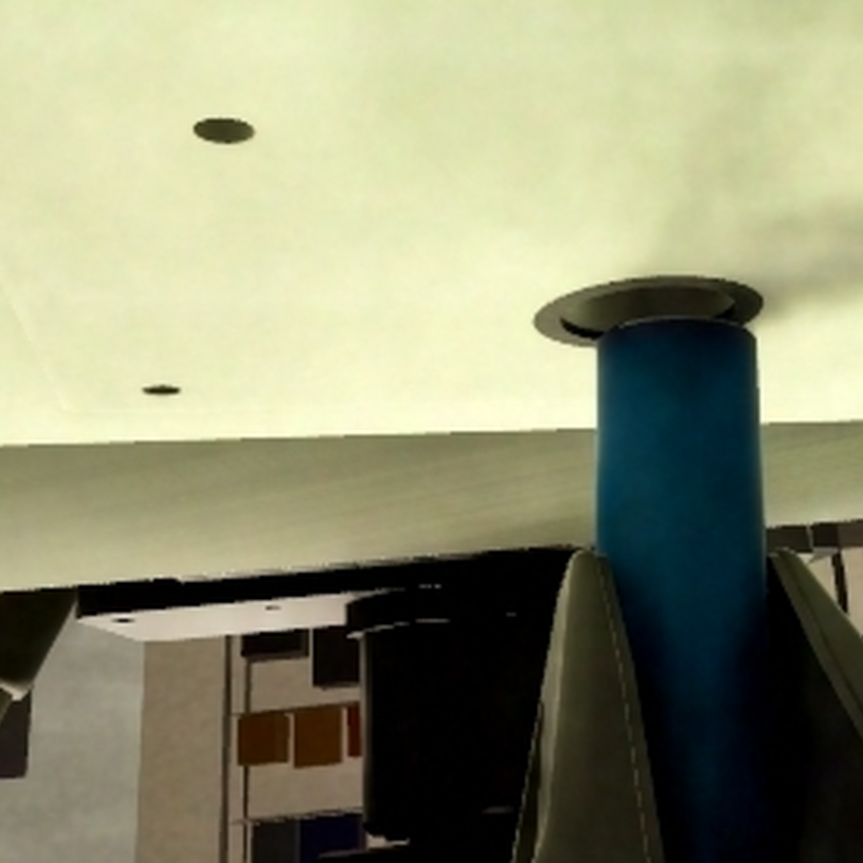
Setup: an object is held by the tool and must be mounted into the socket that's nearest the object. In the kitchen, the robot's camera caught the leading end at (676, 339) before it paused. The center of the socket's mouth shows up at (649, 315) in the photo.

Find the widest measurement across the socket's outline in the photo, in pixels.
177 px

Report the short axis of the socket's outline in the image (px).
54 px

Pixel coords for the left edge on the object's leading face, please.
(596, 341)

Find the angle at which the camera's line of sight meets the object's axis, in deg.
72.4°

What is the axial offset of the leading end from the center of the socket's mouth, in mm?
1.4 mm

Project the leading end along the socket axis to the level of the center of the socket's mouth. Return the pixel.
(675, 325)

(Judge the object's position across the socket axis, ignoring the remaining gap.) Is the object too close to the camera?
No.

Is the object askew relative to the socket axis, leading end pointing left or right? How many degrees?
Right, 4.2°

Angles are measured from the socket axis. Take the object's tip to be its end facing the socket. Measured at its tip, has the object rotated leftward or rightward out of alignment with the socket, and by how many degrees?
Rightward, 4.2°
